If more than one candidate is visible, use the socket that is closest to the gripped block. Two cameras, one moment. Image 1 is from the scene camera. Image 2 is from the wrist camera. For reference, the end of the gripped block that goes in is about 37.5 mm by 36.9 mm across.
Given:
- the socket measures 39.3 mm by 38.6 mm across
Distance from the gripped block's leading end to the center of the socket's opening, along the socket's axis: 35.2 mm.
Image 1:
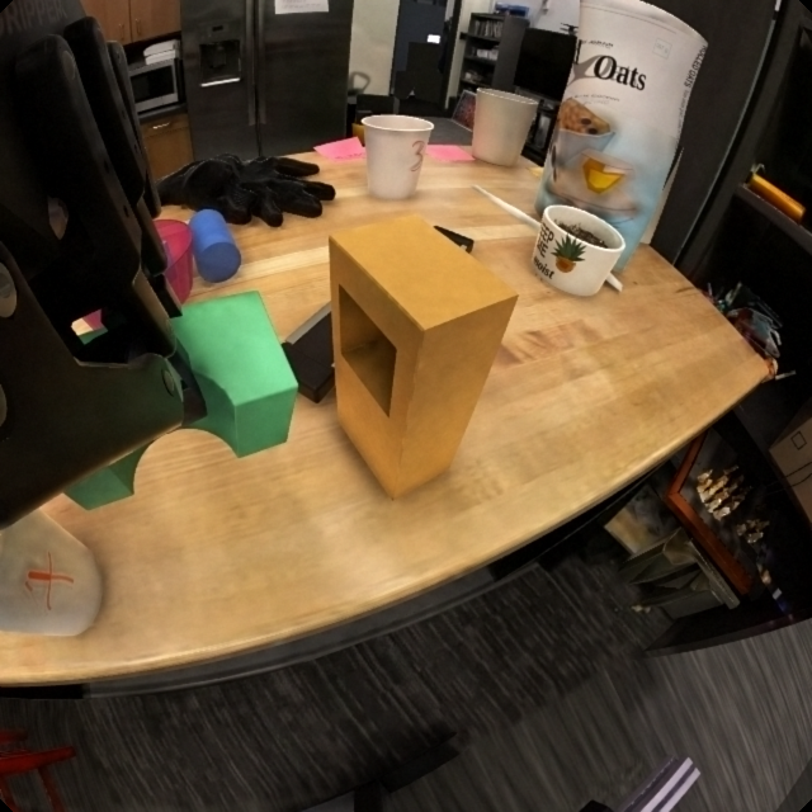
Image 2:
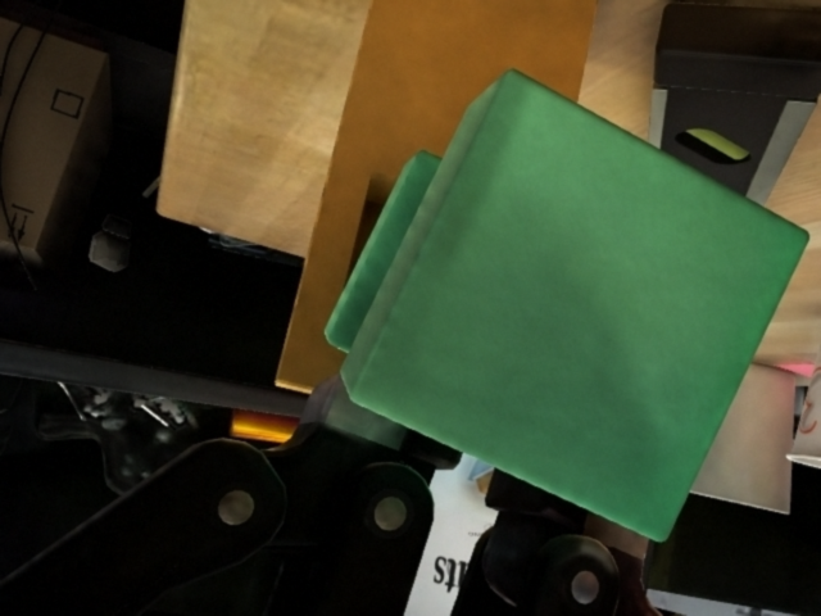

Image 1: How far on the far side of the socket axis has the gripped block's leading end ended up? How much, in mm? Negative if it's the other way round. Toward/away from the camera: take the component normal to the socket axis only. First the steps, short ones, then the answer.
Image 1: leading end at (272, 369), socket at (364, 351)
Image 2: leading end at (449, 289), socket at (432, 266)
Let g be the gap along the axis, d the offset away from image 1's camera, and s the offset downward in image 1
s ≈ -6.8 mm
In image 1 it looks 29.6 mm out along the axis: 0.93 g + 0.36 d + 0.01 s = 29.6
In image 2 it looks -0.6 mm out along the axis: 0.26 g + 0.96 d + 0.11 s = -0.6
Solving: g = 35.6 mm, d = -9.5 mm
=> -9.5
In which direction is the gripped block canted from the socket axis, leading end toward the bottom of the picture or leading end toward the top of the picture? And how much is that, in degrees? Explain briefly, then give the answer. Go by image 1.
Leading end at (272, 369)
20 mm back along its center line: (213, 385)
If it were straight, that would be at (215, 394)
The difference has a component of 8.8 px toward the top of the picture
At about 3.19 px/mm, that's 8.8 / 3.19 = 2.8 mm
Its back end leans asin(2.8 / 20) = 8° that way, so its leading end points toward the bottom of the picture
=> 8 degrees down
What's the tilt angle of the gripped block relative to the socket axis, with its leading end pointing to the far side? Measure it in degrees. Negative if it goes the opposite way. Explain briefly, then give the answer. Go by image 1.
If it were straight, the gripped block would be seen about 83° from end-on
It's seen about 76° from end-on
Its back end leans 83 - 76 = 7° to the near side, so its leading end points to the far side
=> +7
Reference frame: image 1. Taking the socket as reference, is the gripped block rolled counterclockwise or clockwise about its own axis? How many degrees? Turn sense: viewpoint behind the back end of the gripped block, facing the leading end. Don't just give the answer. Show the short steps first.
Across its leading end, its midline runs from (255, 326) to (292, 418)
Matched to the socket, that would run from (255, 334) to (293, 410)
So it's rolled about 12° clockwise
=> 12 degrees clockwise
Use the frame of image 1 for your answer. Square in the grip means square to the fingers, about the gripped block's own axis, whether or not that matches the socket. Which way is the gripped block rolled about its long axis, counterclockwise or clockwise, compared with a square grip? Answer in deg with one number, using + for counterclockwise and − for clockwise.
-2
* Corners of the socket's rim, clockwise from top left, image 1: (338, 282), (397, 348), (389, 418), (340, 354)
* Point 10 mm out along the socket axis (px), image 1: (340, 361)
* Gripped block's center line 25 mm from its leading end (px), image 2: (480, 294)
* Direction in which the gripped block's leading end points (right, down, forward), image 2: [-0.15, -0.06, 0.99]
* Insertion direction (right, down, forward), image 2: [-0.16, 0.12, 0.98]
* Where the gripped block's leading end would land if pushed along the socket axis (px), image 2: (418, 310)
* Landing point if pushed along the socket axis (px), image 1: (365, 330)
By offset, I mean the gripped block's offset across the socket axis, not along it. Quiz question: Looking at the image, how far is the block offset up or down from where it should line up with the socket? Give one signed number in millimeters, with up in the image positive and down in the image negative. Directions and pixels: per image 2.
-11.0 mm
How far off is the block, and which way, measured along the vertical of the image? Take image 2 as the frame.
11.0 mm toward the bottom
